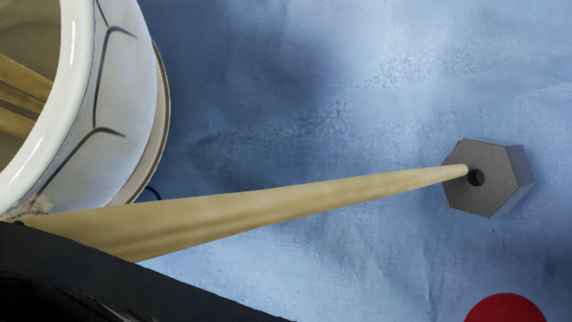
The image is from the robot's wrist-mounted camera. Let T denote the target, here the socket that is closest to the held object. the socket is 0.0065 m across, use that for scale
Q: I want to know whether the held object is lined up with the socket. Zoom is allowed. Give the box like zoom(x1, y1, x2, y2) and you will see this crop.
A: zoom(430, 110, 530, 210)
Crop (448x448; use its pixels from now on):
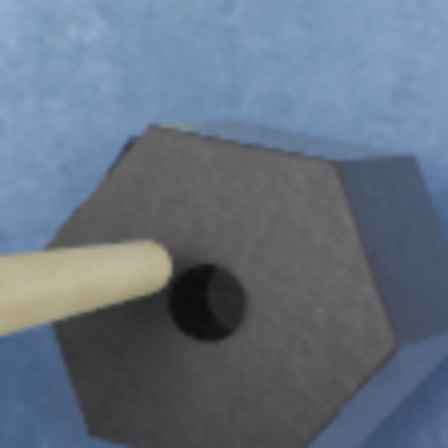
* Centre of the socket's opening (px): [207, 303]
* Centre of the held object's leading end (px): [151, 266]
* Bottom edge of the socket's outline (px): [215, 342]
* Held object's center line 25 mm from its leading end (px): [41, 287]
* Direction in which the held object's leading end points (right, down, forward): [0.54, -0.05, 0.84]
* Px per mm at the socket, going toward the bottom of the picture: 12.1
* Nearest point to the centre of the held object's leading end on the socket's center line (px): [118, 321]
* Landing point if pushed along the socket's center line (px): [238, 252]

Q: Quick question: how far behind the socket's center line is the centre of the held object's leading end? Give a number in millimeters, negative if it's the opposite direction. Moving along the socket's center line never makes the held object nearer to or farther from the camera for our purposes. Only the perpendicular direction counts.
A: -3.4

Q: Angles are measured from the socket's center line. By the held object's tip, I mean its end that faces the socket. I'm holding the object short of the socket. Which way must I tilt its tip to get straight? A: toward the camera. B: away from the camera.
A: A

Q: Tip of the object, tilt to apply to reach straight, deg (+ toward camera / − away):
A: 1.9°
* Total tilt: 1.9°
